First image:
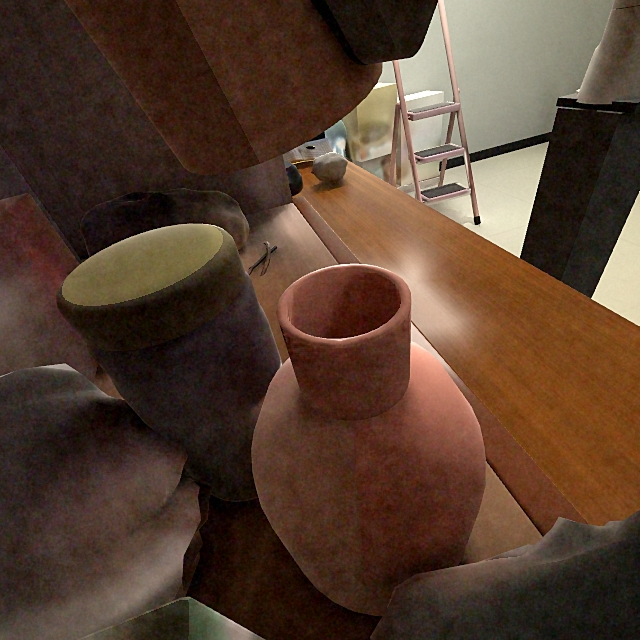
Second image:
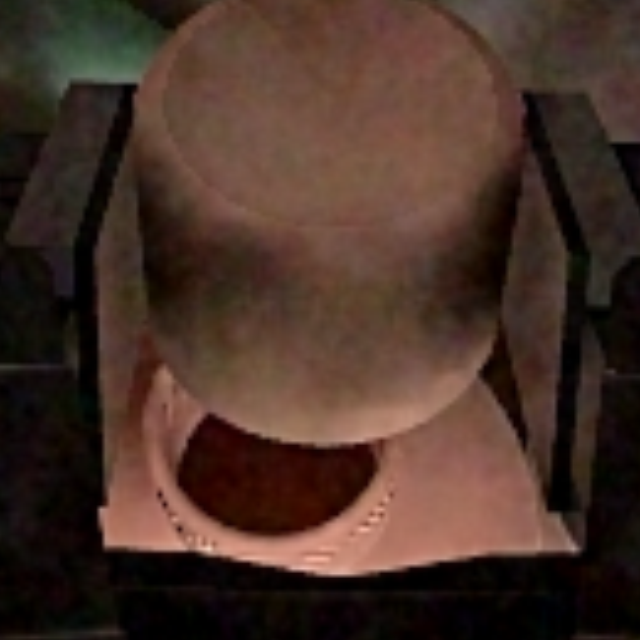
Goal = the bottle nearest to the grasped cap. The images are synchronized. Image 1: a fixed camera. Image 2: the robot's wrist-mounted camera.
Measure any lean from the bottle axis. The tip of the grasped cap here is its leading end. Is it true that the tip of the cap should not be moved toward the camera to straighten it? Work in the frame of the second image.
Yes
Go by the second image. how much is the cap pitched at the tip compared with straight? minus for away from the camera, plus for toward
+16.8°
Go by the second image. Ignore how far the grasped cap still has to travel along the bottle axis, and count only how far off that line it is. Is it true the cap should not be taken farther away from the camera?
Yes
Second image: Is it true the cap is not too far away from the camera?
No
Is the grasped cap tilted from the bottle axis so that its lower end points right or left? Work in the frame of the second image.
left
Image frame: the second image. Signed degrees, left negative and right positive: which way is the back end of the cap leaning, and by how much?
+1.8°
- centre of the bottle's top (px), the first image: (342, 298)
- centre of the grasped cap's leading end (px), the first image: (274, 107)
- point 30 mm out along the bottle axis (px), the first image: (320, 152)
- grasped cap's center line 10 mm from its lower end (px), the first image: (240, 27)
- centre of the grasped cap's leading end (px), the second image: (322, 295)
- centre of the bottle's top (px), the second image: (272, 426)
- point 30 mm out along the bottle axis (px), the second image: (265, 346)
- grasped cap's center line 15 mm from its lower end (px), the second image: (326, 194)
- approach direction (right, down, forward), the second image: [-0.05, 0.55, 0.83]
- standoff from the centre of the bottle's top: 37.3 mm
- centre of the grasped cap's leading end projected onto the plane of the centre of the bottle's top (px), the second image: (321, 403)
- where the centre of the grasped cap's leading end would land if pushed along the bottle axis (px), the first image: (314, 299)
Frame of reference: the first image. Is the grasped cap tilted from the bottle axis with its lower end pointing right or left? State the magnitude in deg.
12.2° right
